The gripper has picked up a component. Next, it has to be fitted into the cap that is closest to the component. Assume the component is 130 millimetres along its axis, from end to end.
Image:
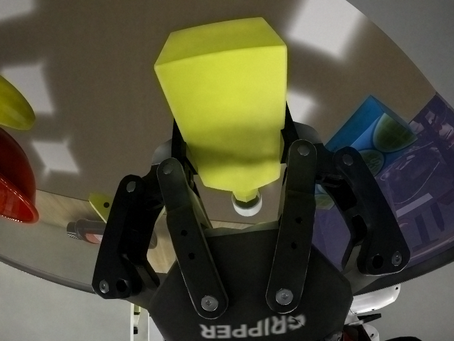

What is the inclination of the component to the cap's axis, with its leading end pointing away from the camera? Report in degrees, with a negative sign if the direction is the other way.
0

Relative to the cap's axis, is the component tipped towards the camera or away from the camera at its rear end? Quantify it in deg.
0°

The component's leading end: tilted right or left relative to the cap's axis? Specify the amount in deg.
Left, 1°

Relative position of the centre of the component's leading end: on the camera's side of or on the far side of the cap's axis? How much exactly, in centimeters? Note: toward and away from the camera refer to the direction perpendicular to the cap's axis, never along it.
Far side, 0.2 cm
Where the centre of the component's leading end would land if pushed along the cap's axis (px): [246, 194]
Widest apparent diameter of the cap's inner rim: 26 px
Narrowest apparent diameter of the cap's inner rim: 23 px
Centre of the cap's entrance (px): [246, 196]
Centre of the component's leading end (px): [245, 190]
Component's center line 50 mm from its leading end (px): [239, 153]
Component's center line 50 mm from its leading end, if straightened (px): [238, 153]
